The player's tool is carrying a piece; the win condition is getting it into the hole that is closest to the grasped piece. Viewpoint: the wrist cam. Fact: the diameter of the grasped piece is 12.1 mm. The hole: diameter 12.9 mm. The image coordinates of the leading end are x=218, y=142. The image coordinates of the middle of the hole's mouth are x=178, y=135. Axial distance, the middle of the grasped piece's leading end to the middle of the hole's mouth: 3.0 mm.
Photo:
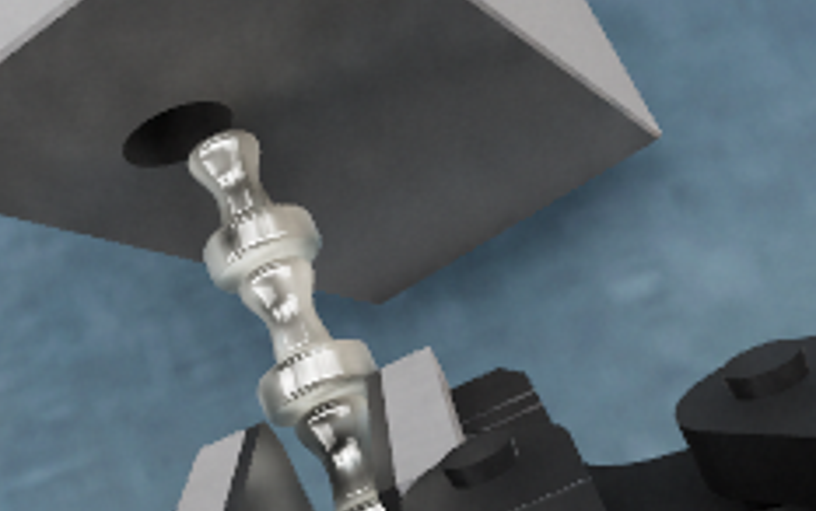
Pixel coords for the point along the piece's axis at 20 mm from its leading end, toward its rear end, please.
x=284, y=302
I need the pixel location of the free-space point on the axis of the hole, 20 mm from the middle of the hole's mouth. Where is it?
x=243, y=293
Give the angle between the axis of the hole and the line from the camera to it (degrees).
63.1
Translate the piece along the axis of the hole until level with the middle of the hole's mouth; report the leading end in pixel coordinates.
x=208, y=119
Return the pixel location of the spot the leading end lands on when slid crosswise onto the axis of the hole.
x=187, y=158
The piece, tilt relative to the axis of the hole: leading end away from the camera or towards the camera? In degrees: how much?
0.4 degrees away
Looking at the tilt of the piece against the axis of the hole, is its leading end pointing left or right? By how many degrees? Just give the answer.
0.4 degrees right
